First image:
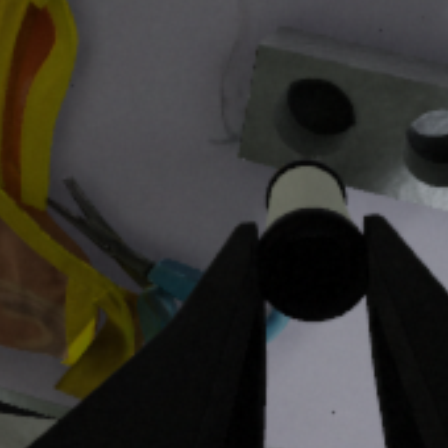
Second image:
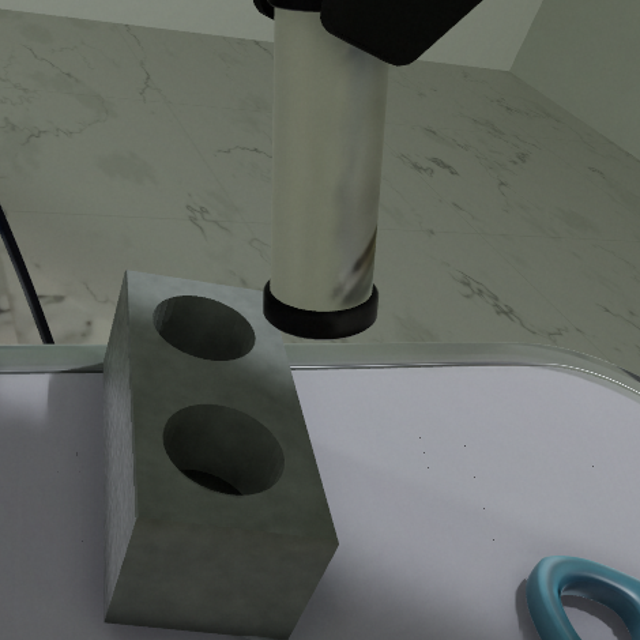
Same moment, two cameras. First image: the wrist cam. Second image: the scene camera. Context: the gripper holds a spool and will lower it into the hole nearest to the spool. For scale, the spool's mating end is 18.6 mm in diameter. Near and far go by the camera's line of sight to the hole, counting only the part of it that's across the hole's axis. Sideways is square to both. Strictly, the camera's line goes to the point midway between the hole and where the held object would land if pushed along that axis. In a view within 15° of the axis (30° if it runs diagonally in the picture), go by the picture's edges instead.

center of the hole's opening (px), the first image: [313, 118]
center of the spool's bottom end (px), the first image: [306, 196]
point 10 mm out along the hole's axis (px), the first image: [306, 130]
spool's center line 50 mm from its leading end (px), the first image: [304, 261]
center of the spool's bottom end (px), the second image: [319, 313]
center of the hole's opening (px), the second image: [223, 447]
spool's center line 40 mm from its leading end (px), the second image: [332, 68]
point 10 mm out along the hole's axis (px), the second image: [239, 406]
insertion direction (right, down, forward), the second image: [-0.20, 0.78, 0.59]
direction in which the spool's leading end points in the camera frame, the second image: [0.06, 0.87, 0.49]
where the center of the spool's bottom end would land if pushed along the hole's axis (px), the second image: [269, 432]
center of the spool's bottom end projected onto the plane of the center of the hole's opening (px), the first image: [325, 154]
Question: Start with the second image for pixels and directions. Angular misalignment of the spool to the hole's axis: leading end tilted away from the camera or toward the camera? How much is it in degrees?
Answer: toward, 2 deg
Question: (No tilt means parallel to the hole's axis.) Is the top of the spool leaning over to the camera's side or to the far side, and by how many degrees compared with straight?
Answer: To the far side, 2 degrees.
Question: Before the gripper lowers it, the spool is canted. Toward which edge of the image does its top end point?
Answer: Left
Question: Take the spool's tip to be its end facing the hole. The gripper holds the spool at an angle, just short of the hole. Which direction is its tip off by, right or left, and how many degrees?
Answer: Right, 17 degrees
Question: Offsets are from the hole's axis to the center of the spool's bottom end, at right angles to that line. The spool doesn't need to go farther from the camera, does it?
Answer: No, it doesn't.
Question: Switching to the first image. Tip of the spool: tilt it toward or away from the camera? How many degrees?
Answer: Toward, 16°
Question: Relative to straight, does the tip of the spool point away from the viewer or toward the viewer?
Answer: away
